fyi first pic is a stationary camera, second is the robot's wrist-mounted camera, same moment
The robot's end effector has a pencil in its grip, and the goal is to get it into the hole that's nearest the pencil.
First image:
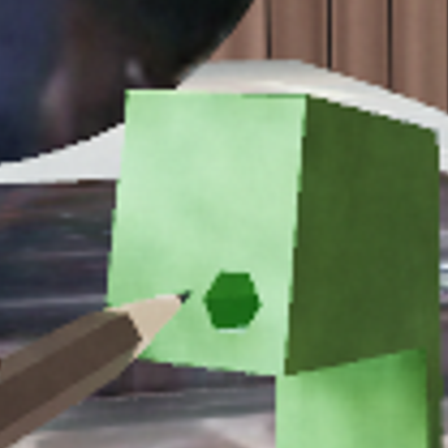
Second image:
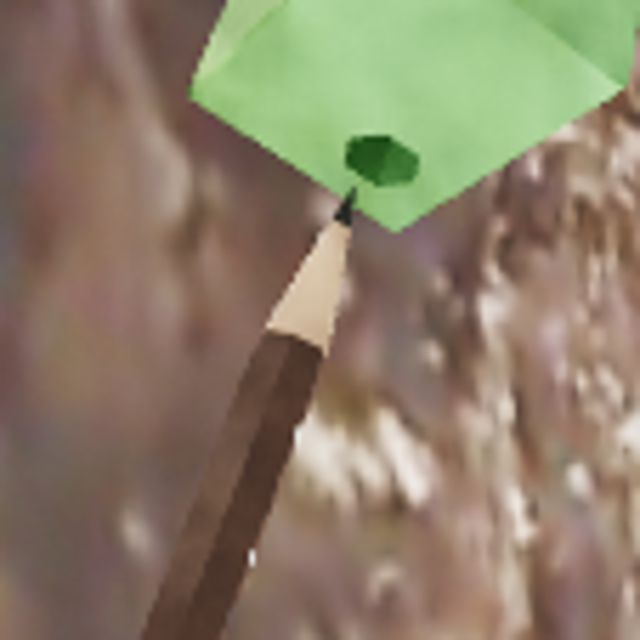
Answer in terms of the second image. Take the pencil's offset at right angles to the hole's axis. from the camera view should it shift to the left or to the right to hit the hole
to the right
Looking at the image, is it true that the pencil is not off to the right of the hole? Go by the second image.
Yes
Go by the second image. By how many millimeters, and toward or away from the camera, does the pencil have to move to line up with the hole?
2.0 mm away from the camera.
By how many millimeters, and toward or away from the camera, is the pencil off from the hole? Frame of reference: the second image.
2.0 mm toward the camera.
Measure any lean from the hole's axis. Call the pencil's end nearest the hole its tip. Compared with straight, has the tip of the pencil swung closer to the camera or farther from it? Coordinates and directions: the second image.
closer
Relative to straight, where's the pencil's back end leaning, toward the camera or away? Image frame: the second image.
It's leaning away from the camera.
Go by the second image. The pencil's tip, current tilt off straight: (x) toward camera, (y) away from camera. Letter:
x
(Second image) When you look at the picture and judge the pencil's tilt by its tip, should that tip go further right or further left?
The tip should go further left.
